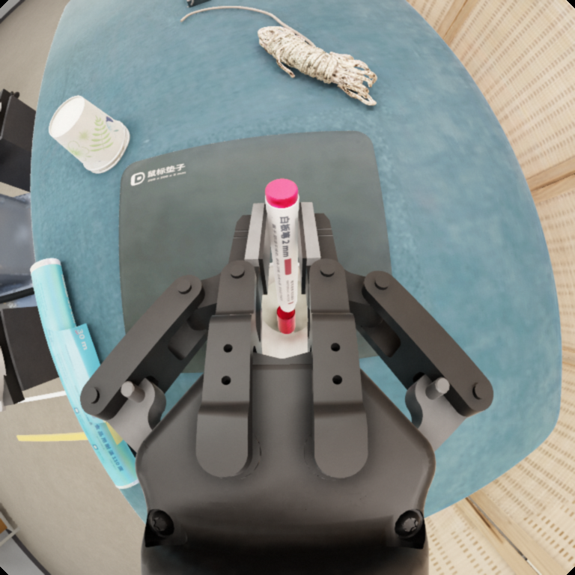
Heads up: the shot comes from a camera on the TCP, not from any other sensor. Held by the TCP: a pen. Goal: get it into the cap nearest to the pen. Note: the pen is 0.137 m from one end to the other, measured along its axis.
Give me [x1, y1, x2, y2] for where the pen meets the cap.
[240, 240, 340, 340]
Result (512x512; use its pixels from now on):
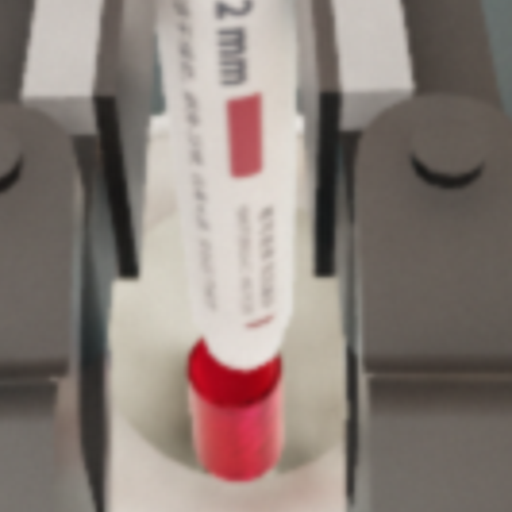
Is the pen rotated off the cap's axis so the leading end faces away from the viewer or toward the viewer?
Away
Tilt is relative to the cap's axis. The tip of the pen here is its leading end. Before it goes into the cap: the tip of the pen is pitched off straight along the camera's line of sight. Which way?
Away from the lens
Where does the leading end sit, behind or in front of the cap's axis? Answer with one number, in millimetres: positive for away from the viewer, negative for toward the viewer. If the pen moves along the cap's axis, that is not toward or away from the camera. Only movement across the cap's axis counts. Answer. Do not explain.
-1.6
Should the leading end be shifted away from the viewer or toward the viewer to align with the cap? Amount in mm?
1.6 mm away
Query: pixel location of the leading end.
(245, 362)
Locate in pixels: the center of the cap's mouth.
(234, 365)
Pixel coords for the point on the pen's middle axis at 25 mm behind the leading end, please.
(242, 301)
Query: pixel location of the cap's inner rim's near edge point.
(236, 403)
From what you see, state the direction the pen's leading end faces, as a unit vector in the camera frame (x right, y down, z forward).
[0.02, 0.43, 0.90]
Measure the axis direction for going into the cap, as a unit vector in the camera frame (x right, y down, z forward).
[0.02, 0.54, 0.84]
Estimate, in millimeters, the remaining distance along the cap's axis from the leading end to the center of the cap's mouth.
4.1 mm
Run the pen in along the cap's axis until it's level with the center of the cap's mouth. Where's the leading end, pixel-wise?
(245, 374)
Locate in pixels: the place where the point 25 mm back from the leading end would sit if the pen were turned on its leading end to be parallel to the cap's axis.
(241, 282)
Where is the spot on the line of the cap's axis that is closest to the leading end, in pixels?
(233, 354)
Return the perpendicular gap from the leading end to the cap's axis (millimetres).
2.5
